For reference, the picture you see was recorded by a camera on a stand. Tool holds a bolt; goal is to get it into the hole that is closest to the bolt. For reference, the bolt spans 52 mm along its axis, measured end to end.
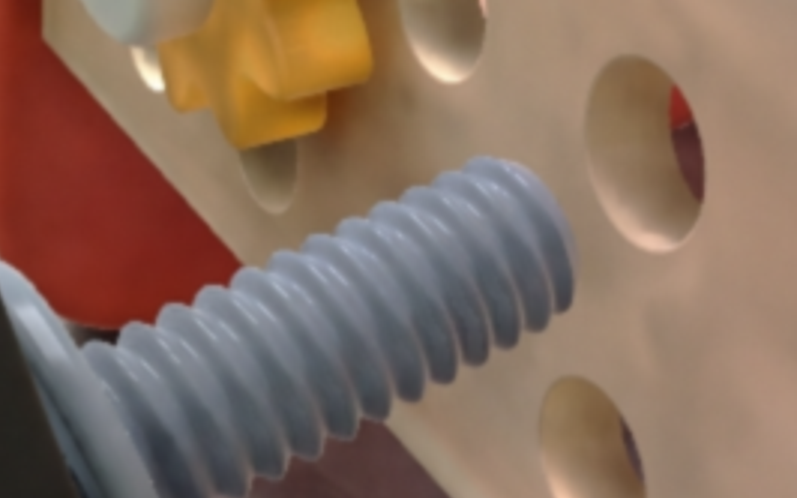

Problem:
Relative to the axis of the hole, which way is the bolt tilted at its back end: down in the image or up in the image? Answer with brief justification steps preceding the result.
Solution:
Leading end at [540, 228]
30 mm back along its center line: [209, 400]
If it were straight, that would be at [195, 313]
The difference has a component of 89.5 px down in the image
At about 13.36 px/mm, that's 89.5 / 13.36 = 6.7 mm
Its back end leans asin(6.7 / 30) = 13° that way, so its leading end points up in the image
Final answer: down
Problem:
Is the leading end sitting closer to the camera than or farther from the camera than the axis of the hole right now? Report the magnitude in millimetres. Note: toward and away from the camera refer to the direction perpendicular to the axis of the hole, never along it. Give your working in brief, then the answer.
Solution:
Leading end at [540, 228], hole at [642, 153]
Gap along the axis ≈ 8.4 mm
Pushed straight in, it lands at [619, 208]
Its miss has a component of 34.4 px farther from the camera
Scale that way ≈ 6.41 px/mm
Offset = 34.4 / 6.41 = 5.4 mm
Final answer: 5.4 mm farther
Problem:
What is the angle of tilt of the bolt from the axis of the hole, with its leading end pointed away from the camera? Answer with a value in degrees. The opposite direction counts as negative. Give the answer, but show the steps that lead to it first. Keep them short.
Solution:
If it were straight, the bolt would be seen about 59° from end-on
It's seen about 67° from end-on
Its back end leans 67 - 59 = 8° farther from the camera, so its leading end points closer to the camera
Final answer: -8
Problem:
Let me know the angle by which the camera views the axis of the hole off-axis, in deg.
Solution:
55
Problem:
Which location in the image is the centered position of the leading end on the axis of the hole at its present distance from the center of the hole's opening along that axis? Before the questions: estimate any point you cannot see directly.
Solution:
[561, 171]
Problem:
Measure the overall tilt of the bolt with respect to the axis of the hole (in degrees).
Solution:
15
